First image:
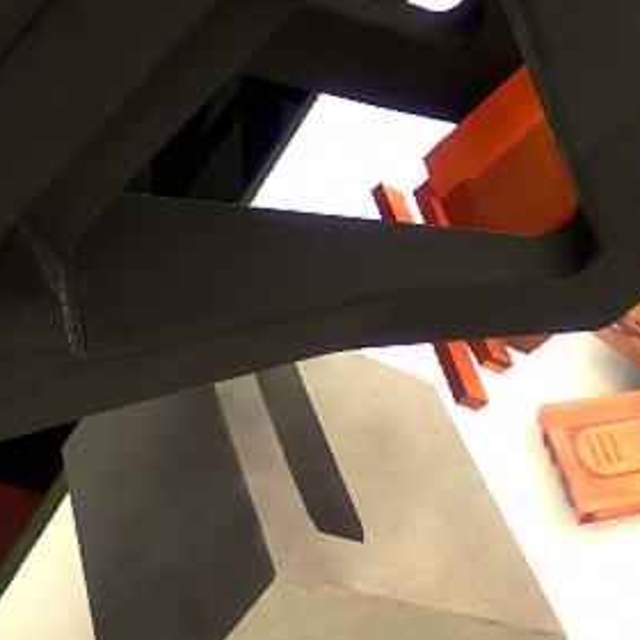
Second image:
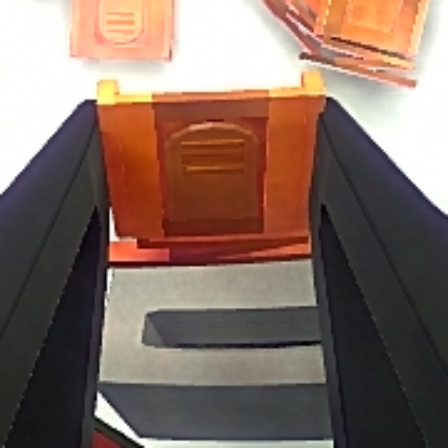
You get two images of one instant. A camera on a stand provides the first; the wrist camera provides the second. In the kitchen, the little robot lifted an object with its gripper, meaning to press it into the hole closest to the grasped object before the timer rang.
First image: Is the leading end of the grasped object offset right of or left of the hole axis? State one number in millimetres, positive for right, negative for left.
1
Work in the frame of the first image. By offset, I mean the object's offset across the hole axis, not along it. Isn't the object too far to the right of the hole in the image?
Yes
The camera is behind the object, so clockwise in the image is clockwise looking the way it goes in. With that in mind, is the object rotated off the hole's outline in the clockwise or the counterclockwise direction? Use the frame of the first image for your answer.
It's rotated off in the counterclockwise direction.
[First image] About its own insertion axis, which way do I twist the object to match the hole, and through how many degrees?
Clockwise, through 8 degrees.
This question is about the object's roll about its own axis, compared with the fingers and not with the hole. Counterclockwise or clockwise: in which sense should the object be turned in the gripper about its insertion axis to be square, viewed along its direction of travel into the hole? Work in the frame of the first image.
Clockwise
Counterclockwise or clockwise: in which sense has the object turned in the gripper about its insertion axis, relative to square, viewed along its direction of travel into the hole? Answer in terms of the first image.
Counterclockwise
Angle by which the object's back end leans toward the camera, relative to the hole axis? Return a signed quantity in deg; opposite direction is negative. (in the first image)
6
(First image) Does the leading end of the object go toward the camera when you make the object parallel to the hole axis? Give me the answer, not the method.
Yes
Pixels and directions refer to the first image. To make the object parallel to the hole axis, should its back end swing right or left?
Left
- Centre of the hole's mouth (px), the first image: (300, 433)
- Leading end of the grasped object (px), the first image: (421, 295)
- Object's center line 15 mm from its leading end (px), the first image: (515, 216)
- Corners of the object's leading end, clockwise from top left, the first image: (370, 190), (392, 202), (477, 411), (454, 403)
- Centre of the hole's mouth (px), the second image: (240, 328)
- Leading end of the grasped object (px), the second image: (213, 255)
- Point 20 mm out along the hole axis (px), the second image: (218, 274)
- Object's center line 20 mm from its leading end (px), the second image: (212, 172)
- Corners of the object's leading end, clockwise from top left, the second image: (109, 248), (315, 239), (319, 259), (108, 268)
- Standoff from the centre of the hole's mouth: 23 mm
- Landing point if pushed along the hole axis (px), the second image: (240, 321)
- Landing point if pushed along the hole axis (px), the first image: (310, 435)
